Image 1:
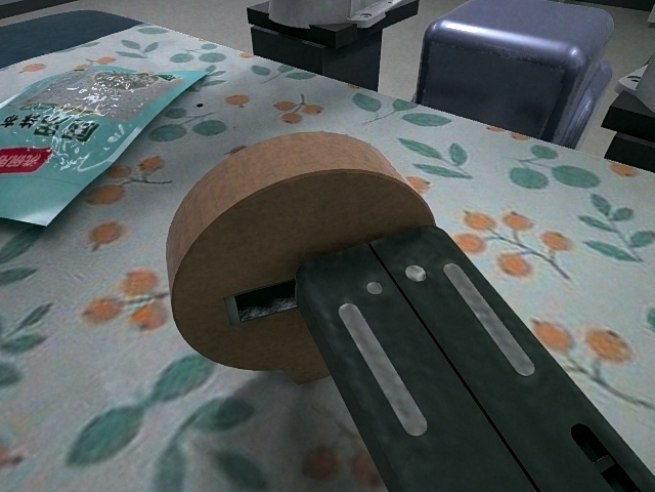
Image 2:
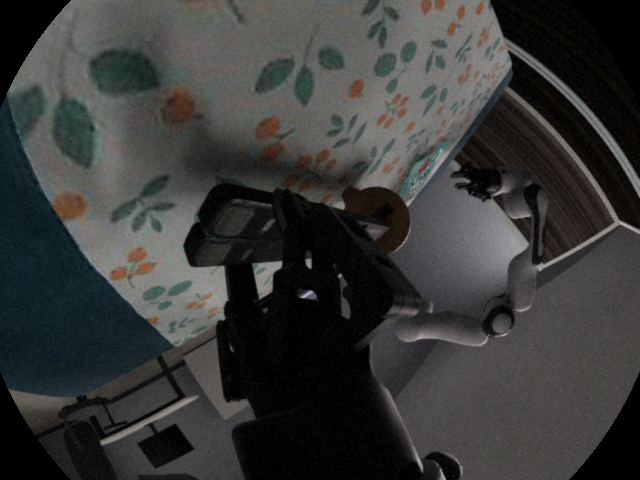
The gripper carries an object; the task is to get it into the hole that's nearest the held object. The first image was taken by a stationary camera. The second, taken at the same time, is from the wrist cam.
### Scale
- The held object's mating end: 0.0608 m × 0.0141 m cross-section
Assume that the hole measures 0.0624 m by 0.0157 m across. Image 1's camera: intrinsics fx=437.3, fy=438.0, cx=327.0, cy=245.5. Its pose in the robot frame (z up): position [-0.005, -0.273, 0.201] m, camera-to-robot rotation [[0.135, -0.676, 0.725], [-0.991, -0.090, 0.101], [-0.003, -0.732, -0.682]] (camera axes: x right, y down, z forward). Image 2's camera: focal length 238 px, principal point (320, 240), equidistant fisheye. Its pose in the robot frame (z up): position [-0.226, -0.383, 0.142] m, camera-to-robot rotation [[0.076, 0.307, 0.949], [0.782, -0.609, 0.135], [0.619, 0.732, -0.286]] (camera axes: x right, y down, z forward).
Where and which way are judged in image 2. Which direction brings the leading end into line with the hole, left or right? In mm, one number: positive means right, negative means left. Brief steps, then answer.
Leading end at (373, 237), hole at (374, 221)
Gap along the axis ≈ 4.5 mm
Pushed straight in, it lands at (373, 237)
Its miss has a component of 1.2 px left
Scale that way ≈ 0.64 px/mm
Offset = 1.2 / 0.64 = 1.9 mm
Final answer: +1.9
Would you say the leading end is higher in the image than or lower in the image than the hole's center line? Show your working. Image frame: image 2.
Leading end at (373, 237), hole at (374, 221)
Gap along the axis ≈ 4.5 mm
Pushed straight in, it lands at (373, 237)
Its miss has a component of 16.3 px toward the bottom of the picture
Scale that way ≈ 0.66 px/mm
Offset = 16.3 / 0.66 = 24.7 mm
Final answer: Lower
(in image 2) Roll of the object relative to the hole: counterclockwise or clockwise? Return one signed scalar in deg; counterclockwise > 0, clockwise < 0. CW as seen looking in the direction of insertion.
-2
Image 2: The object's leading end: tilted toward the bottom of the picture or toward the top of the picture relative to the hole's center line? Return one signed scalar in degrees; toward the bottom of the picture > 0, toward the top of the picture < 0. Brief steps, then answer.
Leading end at (373, 237)
50 mm back along its center line: (359, 236)
If it were straight, that would be at (365, 237)
The difference has a component of 0.5 px toward the top of the picture
At about 0.76 px/mm, that's 0.5 / 0.76 = 0.7 mm
Its rear end leans asin(0.7 / 50) = 1° that way, so its leading end points toward the bottom of the picture
Final answer: +1
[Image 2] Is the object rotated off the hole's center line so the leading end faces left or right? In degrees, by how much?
Right, 9°
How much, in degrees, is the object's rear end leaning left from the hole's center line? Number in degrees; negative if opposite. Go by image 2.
+9
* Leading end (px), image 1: (365, 254)
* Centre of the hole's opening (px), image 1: (315, 288)
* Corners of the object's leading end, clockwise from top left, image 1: (296, 264), (430, 222), (422, 246), (296, 288)
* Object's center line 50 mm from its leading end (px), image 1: (442, 370)
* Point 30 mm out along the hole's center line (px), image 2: (370, 219)
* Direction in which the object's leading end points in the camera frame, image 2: [0.56, 0.01, 0.83]
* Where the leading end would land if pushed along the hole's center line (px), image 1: (360, 246)
